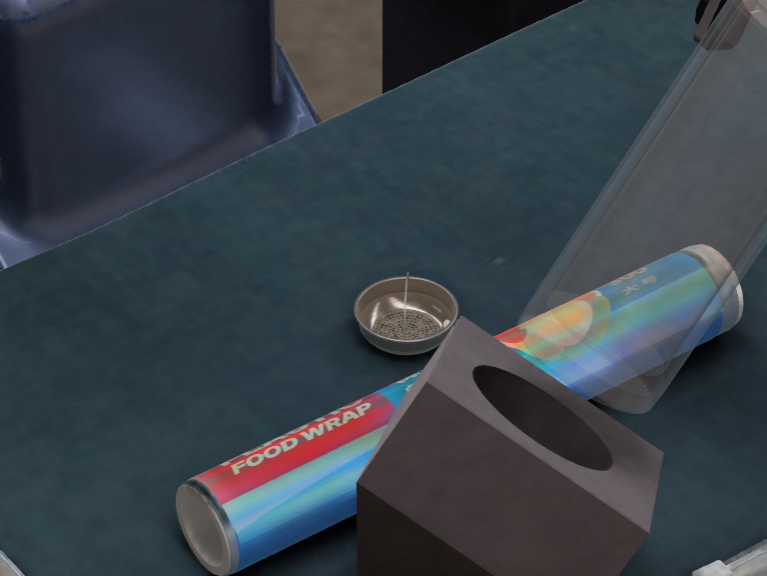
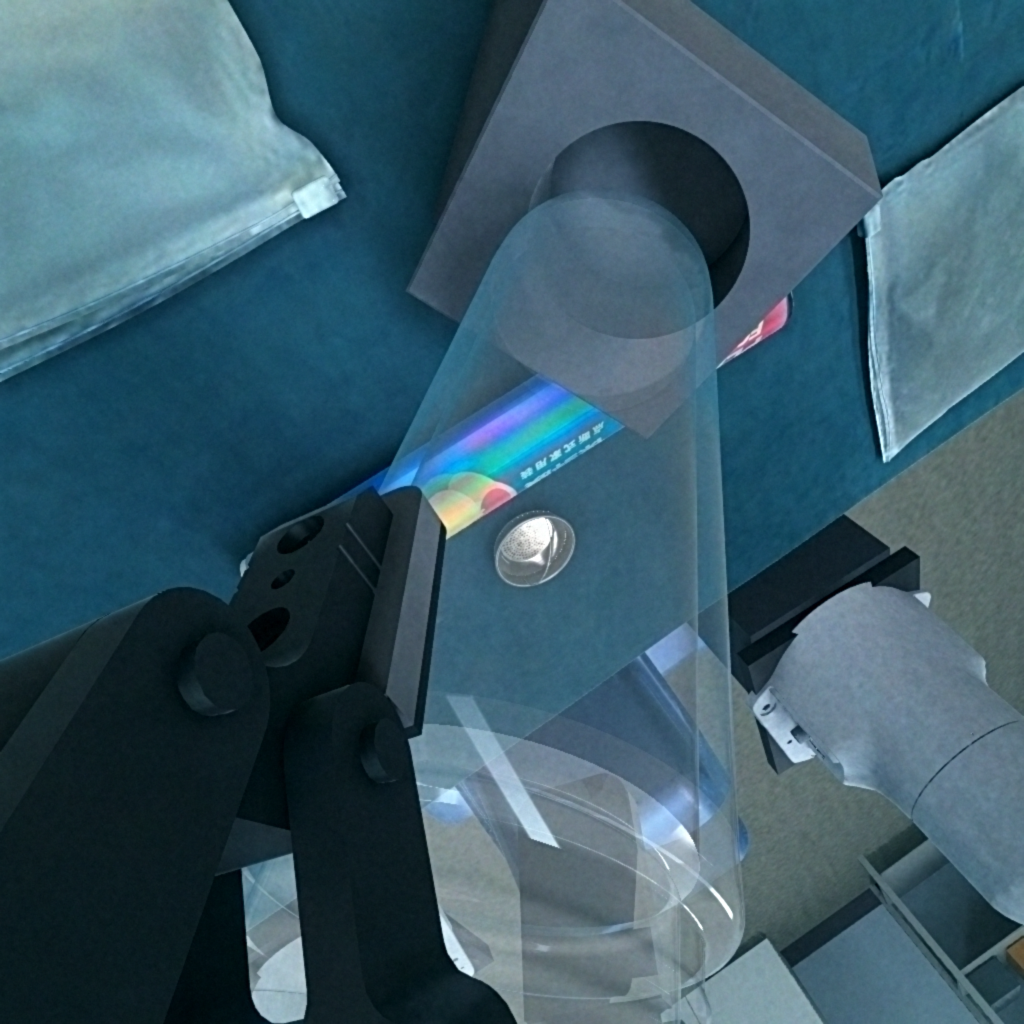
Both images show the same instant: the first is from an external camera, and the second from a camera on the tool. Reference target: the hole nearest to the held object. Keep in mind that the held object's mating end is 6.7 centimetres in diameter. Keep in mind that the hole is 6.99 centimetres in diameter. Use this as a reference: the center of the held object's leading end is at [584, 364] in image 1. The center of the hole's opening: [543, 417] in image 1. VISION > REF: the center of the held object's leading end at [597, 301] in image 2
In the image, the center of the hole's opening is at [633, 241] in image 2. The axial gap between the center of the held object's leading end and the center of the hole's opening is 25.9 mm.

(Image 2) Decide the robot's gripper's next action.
Swing the held object's back end 3° left and 4° away from the camera, pivoting on its leading end. Move the held object 5.1 mm right and 9.0 mm towards the camera. Then slide it straight in.
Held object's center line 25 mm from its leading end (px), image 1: [616, 316]
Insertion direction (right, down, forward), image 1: [-0.54, 0.80, 0.27]
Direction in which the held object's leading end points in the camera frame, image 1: [-0.50, 0.79, 0.34]
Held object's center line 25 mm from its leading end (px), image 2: [588, 342]
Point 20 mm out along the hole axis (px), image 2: [625, 270]
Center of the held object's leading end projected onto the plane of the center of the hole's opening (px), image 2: [610, 262]
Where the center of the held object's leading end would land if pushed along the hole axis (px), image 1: [549, 413]
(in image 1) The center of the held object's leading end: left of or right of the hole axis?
Right
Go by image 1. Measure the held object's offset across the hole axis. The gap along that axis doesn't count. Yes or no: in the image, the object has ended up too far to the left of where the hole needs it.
No
